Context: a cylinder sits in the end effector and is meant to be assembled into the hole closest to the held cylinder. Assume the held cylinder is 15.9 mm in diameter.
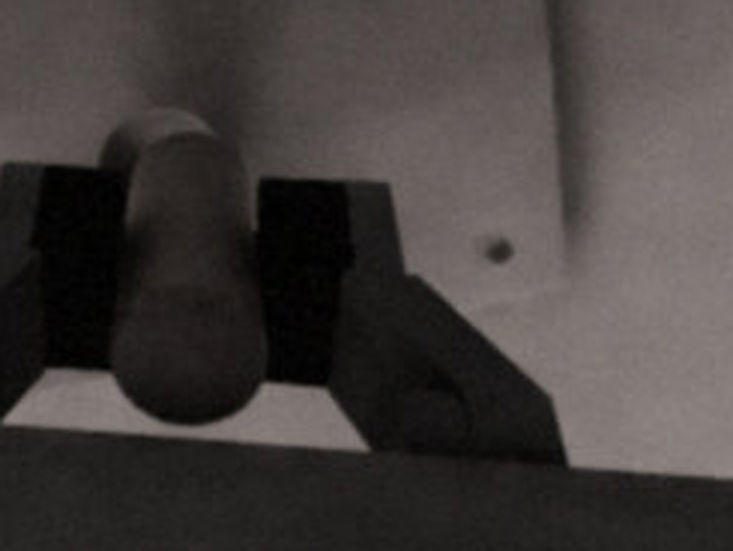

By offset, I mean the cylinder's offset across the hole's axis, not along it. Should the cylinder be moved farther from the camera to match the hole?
No

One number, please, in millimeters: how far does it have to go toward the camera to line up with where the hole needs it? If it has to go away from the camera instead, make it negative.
+1.5 mm

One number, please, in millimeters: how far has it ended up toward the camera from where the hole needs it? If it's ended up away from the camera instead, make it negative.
-1.5 mm

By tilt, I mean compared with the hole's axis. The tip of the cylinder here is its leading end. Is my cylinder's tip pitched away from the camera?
Yes.

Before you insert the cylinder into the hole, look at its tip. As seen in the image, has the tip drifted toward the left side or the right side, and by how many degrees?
The right side, 7 degrees

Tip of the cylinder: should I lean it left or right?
Left.

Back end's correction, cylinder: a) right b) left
a

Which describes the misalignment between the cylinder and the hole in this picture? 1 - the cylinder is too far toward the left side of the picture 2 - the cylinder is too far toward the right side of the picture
2

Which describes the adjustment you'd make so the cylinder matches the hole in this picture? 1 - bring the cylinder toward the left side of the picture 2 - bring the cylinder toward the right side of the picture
1
